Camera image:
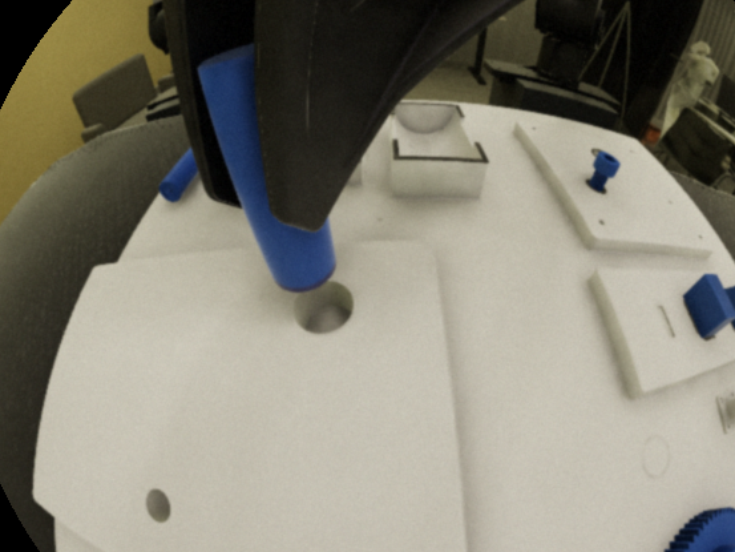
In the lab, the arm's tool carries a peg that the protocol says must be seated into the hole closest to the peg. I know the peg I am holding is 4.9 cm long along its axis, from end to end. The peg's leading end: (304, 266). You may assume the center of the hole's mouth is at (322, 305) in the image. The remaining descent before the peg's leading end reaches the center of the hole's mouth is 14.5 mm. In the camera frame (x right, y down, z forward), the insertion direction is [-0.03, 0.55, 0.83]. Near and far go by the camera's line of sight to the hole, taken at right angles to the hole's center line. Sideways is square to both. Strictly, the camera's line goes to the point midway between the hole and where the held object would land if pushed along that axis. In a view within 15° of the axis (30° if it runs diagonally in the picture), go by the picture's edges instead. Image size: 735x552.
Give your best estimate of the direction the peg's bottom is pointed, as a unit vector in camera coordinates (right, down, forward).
[-0.05, 0.56, 0.83]
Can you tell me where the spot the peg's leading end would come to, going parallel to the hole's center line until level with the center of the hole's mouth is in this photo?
(316, 299)
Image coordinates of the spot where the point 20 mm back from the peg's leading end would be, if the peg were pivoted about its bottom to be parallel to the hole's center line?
(282, 200)
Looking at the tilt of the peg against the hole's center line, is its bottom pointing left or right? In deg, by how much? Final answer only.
1° left
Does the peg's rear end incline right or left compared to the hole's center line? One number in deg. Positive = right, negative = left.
1
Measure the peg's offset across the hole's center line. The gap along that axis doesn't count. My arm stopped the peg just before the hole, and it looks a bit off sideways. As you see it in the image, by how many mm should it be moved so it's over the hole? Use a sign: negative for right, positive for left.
-1.2 mm
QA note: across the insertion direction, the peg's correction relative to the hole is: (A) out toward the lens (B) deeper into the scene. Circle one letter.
A
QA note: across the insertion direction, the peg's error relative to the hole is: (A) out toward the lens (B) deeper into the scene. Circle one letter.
B
